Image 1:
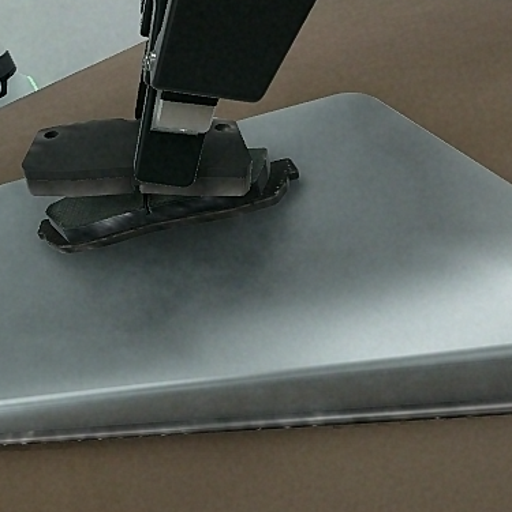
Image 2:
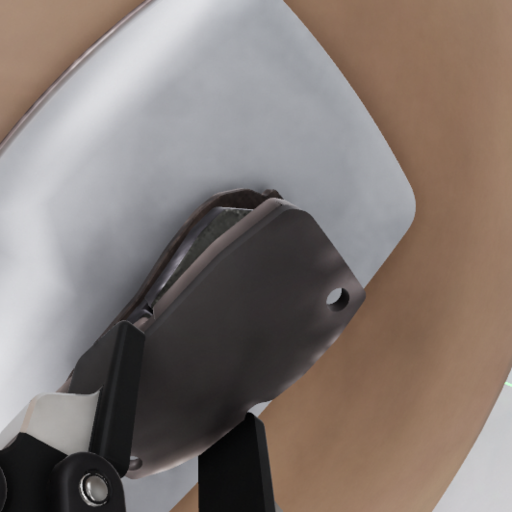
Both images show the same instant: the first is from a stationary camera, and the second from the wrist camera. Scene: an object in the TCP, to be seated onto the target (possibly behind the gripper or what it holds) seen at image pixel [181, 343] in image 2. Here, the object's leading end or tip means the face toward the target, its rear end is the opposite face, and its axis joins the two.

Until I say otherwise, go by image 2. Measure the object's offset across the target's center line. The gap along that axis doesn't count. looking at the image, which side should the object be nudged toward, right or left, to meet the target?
right

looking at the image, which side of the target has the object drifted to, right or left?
left

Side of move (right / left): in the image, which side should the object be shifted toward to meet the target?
Right

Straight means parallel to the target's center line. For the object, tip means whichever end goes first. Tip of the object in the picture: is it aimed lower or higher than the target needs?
higher

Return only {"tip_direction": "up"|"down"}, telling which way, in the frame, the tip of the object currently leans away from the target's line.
{"tip_direction": "up"}

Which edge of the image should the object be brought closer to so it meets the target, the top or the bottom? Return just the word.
bottom

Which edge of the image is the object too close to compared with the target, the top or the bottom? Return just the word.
top

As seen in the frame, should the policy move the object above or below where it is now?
Below

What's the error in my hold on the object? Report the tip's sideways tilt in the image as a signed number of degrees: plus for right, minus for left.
11°

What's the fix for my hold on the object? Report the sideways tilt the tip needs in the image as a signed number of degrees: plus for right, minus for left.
-11°

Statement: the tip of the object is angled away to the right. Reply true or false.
true
